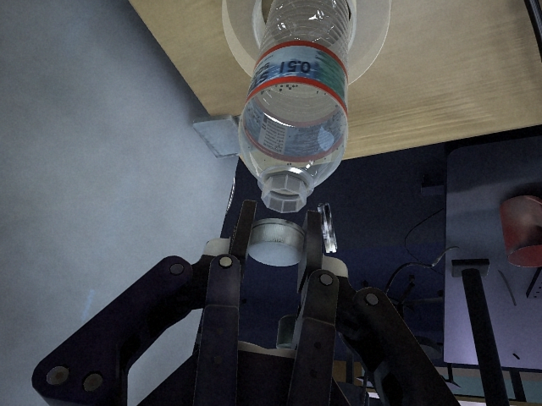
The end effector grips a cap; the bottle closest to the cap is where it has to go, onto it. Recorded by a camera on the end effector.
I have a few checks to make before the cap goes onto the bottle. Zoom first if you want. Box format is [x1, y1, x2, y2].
[210, 170, 320, 280]
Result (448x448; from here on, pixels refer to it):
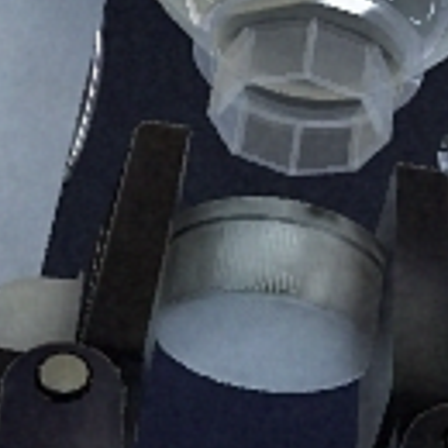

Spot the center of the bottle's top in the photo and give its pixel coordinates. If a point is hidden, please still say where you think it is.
[298, 126]

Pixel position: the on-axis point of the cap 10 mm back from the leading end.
[265, 330]

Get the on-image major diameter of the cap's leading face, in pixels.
232

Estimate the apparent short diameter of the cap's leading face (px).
113

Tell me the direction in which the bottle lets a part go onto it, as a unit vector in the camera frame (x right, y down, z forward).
[0.13, -0.82, 0.56]

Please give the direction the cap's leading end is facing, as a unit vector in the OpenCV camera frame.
[0.13, -0.82, 0.56]

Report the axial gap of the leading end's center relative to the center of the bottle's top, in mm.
16.4

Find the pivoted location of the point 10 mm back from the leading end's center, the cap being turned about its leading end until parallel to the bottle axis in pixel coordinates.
[265, 330]

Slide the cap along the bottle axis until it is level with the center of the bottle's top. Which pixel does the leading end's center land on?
[291, 148]

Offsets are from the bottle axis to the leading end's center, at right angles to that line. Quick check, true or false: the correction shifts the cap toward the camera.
True

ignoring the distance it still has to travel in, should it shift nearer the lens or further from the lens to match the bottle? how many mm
nearer the lens, 5.1 mm

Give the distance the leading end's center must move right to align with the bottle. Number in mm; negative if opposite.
0.6

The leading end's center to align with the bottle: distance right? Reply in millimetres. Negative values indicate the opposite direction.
0.6

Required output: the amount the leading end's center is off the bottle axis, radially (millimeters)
5.1
